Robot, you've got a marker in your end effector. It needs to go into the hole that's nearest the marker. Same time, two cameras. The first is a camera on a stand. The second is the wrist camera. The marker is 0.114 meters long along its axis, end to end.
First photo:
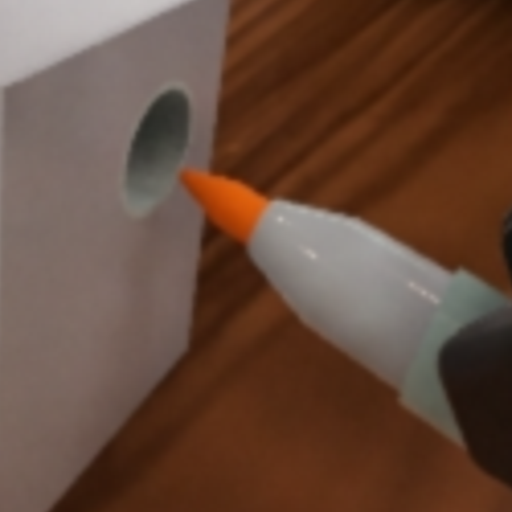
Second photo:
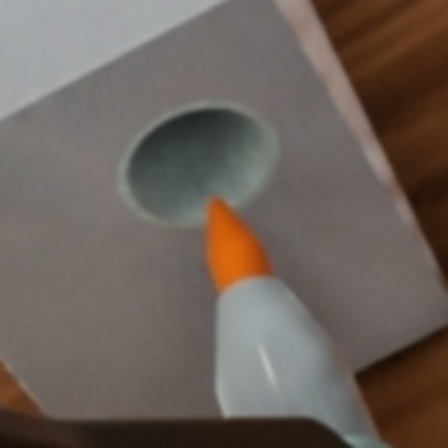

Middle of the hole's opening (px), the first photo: (159, 149)
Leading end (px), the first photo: (179, 172)
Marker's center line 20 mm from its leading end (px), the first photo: (366, 293)
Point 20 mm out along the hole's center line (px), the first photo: (360, 223)
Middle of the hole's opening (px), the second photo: (199, 165)
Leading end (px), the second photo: (213, 197)
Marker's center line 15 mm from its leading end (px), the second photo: (273, 358)
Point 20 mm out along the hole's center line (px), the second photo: (270, 348)
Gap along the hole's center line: 2 mm
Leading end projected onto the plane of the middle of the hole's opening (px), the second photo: (205, 177)
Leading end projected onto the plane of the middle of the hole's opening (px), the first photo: (157, 163)

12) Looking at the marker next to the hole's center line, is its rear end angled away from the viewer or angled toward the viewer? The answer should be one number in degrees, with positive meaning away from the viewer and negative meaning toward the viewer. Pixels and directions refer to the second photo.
12

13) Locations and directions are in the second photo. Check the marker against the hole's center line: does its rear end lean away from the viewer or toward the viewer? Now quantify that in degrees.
Away, 12°

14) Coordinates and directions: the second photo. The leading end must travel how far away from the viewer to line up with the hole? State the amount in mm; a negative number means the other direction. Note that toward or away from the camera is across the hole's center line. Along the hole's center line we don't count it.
-2
